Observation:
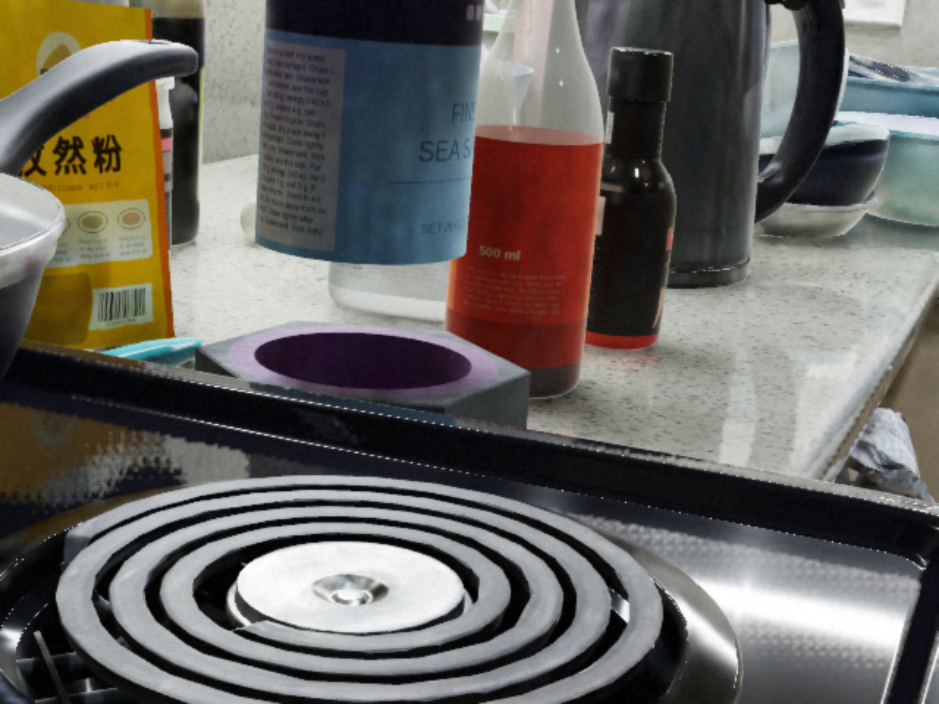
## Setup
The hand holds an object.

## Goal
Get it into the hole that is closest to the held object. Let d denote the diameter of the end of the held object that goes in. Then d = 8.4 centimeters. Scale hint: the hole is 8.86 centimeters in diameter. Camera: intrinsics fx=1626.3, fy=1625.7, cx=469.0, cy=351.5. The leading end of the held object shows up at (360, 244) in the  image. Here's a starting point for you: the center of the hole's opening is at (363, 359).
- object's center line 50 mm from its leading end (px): (367, 118)
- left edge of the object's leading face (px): (254, 237)
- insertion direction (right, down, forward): [-0.08, 0.97, 0.25]
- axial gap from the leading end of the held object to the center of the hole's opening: 48.2 mm
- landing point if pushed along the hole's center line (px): (353, 360)
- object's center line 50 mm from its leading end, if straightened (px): (368, 118)
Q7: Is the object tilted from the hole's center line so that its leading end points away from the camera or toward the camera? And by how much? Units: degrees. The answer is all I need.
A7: toward, 1°
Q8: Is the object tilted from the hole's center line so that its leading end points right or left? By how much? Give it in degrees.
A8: 0°
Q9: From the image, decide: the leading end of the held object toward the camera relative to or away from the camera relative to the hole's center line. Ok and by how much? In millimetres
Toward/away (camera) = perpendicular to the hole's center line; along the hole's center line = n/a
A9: Hard to tell from this view: probably between 6.0 mm toward and 4.0 mm away. I'd look again from closer, or from another side.
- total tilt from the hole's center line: 1°
